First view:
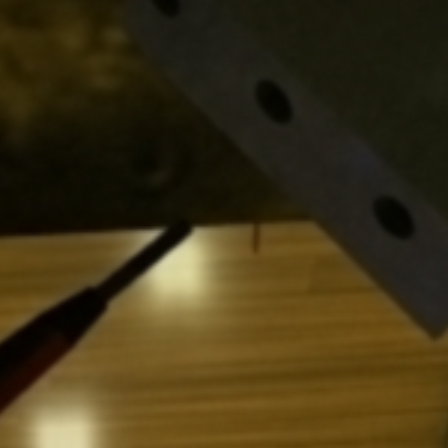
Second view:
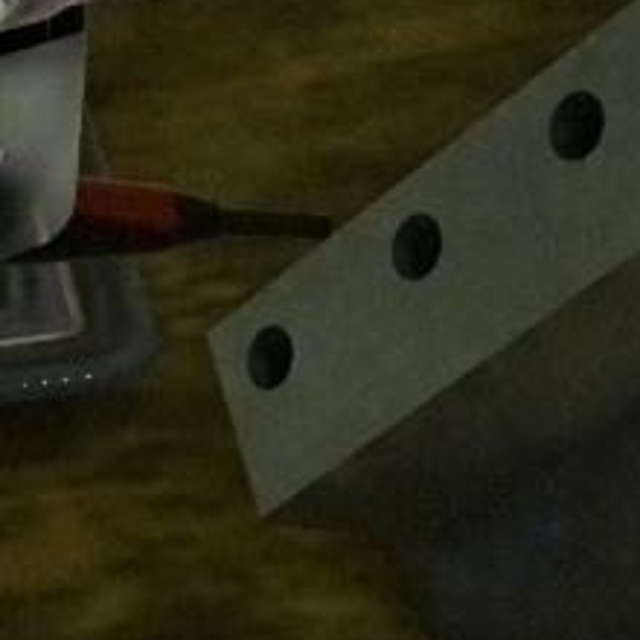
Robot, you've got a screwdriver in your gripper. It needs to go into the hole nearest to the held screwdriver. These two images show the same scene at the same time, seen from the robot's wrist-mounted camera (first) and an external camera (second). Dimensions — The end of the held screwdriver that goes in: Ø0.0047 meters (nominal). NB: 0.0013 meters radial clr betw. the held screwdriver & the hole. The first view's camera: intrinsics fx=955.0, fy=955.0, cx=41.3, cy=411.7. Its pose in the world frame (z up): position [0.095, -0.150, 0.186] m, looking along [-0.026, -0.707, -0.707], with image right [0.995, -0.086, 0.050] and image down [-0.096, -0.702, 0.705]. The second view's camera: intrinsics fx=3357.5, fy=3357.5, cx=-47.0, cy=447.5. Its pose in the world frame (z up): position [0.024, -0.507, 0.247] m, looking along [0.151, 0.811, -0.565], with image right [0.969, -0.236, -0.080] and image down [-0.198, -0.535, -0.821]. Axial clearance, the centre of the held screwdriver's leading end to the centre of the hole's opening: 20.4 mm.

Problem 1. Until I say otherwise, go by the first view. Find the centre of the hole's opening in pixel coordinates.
[273, 101]
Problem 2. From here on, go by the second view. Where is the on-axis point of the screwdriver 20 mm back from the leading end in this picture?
[183, 217]
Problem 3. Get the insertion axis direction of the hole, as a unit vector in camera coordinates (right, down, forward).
[0.78, 0.12, 0.62]
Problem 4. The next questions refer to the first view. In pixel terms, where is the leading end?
[186, 225]
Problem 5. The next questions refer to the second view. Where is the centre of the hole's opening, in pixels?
[416, 247]
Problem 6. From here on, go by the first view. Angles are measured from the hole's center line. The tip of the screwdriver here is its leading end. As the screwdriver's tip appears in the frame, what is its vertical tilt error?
Tip tilted up
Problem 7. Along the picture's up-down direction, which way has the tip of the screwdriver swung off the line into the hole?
Upward
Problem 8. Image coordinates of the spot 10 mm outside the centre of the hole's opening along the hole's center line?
[221, 142]
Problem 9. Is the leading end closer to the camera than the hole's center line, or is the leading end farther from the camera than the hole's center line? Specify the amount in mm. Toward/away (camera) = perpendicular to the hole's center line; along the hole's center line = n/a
2.7 mm farther
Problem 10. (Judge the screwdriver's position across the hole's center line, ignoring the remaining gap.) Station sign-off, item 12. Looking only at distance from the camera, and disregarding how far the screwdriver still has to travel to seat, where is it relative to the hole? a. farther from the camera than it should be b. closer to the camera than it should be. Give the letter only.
a
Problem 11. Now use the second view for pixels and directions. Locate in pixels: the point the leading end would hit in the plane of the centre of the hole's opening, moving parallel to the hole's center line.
[461, 257]
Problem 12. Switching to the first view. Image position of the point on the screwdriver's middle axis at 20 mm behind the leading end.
[79, 314]
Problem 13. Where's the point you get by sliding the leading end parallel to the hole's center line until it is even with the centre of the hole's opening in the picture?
[291, 143]
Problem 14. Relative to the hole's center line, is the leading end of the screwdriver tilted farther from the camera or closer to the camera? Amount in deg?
7 degrees closer
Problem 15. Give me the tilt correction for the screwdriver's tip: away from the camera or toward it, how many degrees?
Away from the camera, 7°
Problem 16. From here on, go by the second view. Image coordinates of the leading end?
[323, 227]
